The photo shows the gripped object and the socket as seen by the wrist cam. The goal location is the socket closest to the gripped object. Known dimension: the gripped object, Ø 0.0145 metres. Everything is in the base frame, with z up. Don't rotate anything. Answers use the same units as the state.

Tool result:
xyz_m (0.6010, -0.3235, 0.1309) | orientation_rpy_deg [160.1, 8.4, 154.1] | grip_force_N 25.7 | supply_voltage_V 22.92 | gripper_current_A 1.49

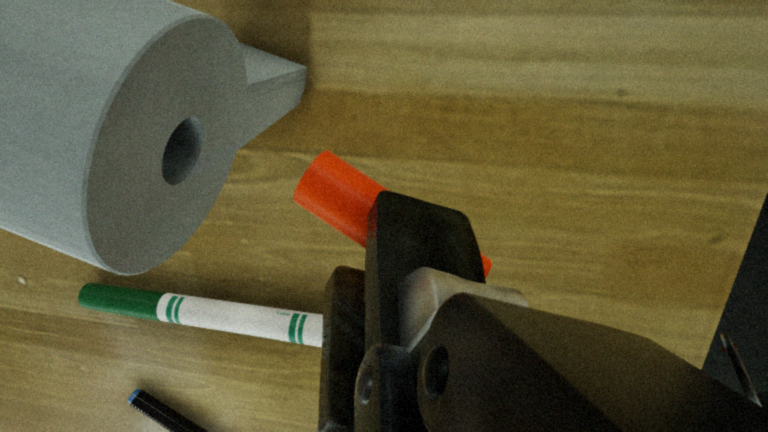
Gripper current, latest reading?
1.49 A
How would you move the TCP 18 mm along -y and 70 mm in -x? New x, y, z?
(0.5310, -0.3415, 0.1309)
